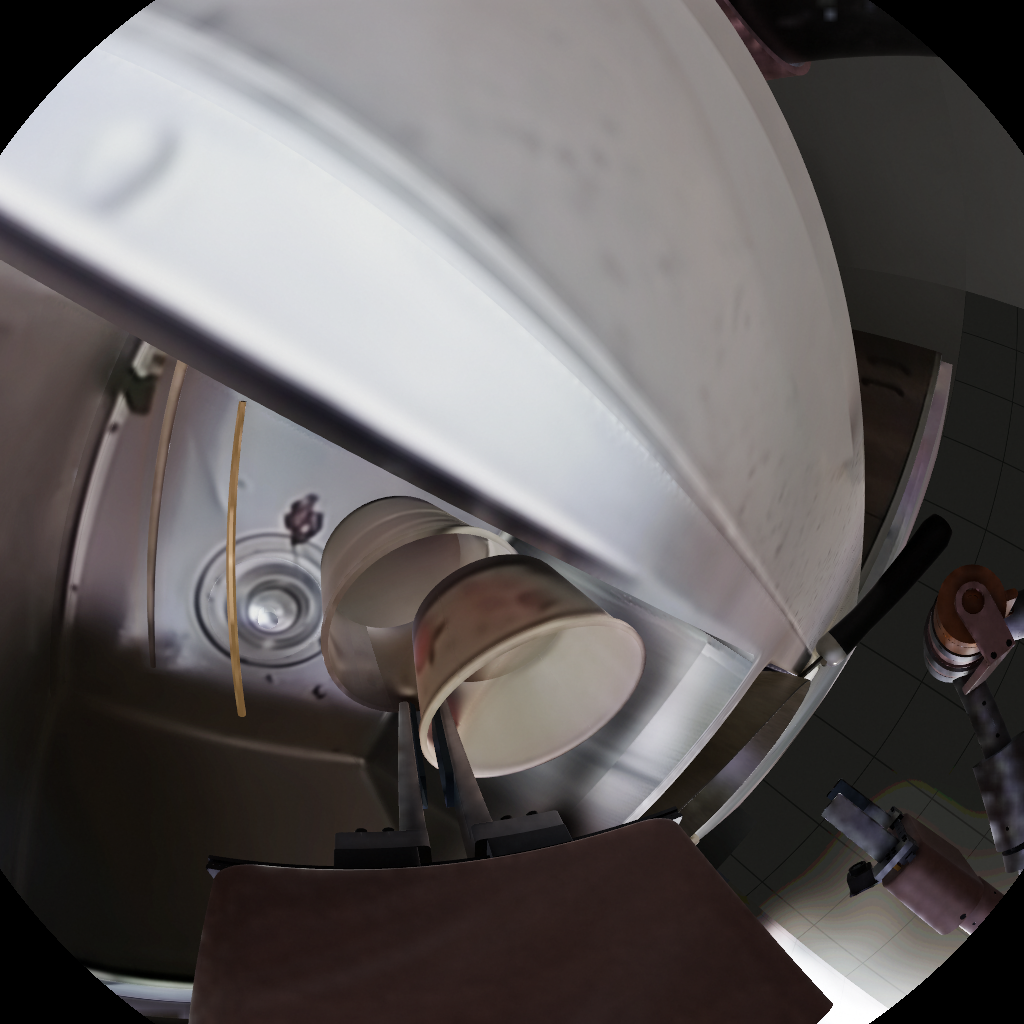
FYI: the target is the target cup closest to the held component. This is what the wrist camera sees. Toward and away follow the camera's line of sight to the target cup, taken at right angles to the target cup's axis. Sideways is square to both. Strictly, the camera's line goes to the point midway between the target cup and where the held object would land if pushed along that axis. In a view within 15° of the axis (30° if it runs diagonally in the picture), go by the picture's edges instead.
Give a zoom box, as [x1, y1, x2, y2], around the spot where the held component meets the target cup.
[260, 290, 760, 790]
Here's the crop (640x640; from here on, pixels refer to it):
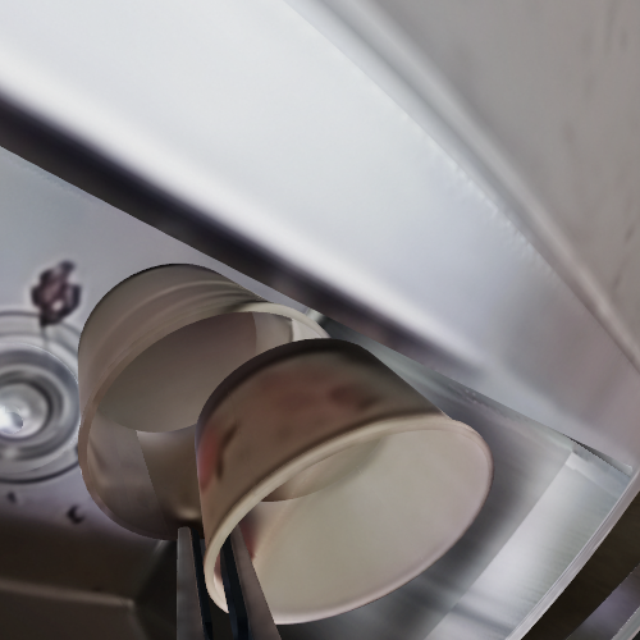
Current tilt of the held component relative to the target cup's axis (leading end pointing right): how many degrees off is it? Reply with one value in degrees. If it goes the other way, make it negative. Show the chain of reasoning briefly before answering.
Leading end at [297, 425]
50 mm back along its center line: [343, 510]
If it were straight, that would be at [362, 498]
The difference has a component of 22.1 px left
At about 2.64 px/mm, that's 22.1 / 2.64 = 8.4 mm
Its back end leans asin(8.4 / 50) = 10° that way, so its leading end points right
Answer: 10
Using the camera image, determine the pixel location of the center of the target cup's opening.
[225, 438]
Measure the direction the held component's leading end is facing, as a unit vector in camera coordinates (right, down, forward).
[-0.38, -0.46, 0.80]
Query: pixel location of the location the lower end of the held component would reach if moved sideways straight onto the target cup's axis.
[237, 455]
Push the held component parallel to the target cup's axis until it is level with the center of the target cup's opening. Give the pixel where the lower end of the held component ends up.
[283, 409]
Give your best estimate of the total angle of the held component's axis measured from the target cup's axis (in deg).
10
